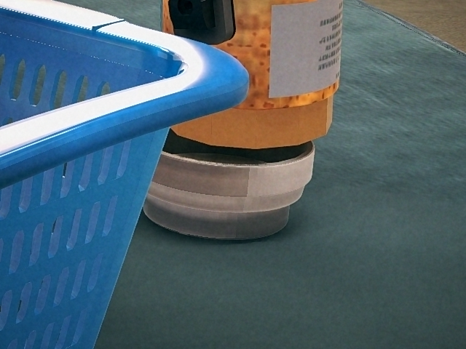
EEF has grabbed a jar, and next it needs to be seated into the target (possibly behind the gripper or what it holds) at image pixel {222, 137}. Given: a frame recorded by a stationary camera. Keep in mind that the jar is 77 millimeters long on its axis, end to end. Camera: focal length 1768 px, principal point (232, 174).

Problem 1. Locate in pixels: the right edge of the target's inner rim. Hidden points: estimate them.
(307, 145)

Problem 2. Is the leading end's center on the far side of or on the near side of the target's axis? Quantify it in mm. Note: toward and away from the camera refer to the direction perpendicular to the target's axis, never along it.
4.7 mm to the far side

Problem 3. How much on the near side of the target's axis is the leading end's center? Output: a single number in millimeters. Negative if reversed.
-4.7

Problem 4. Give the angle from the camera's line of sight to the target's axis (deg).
73

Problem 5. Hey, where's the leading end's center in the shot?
(248, 121)

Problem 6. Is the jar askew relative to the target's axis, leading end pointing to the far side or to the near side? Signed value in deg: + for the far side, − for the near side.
2

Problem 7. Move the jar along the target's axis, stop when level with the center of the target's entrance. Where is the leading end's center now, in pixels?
(247, 136)

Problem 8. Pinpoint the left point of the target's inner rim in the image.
(136, 129)

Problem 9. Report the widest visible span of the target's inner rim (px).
170

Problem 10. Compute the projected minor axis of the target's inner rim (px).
49

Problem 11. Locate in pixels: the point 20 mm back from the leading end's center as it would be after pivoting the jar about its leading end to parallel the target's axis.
(253, 70)

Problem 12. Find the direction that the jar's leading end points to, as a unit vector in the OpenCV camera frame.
[-0.02, 0.94, 0.34]
